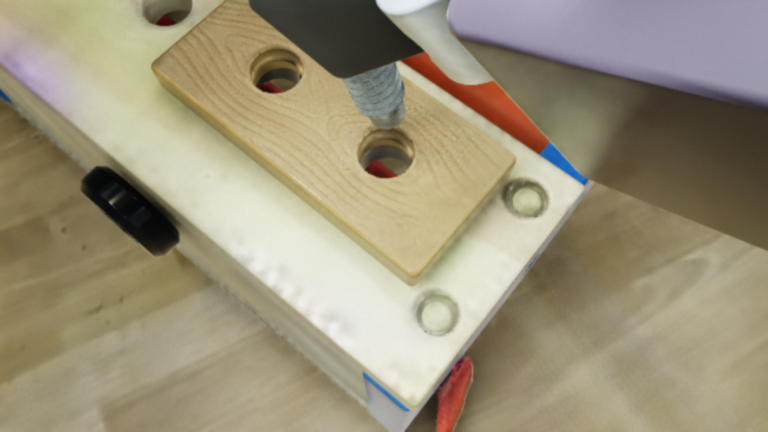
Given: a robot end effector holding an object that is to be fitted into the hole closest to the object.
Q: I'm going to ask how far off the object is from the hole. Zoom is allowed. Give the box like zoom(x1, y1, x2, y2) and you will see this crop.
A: zoom(310, 50, 490, 230)
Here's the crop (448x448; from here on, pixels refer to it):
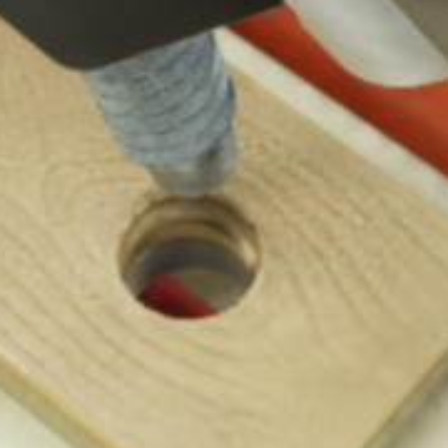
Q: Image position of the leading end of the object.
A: (195, 162)
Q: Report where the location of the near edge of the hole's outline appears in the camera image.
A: (188, 318)
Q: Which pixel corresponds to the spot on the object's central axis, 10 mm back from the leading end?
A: (167, 98)
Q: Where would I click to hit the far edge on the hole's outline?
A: (189, 192)
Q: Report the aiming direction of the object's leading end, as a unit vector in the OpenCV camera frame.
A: [0.25, 0.41, 0.88]
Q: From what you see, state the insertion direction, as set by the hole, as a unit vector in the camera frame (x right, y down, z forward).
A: [0.00, 0.38, 0.93]
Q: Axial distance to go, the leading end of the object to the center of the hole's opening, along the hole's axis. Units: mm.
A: 10.2 mm
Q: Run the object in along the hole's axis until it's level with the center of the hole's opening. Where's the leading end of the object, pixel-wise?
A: (195, 217)
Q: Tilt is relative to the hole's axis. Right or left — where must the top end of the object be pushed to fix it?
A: It must be pushed to the right.
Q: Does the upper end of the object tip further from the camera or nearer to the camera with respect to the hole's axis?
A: Further
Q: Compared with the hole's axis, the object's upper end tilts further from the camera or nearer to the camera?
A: Further
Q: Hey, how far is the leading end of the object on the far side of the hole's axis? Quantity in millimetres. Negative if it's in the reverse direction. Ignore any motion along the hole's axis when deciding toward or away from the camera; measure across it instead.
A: 4.2
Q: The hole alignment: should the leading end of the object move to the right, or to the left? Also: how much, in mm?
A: 0.6 mm left
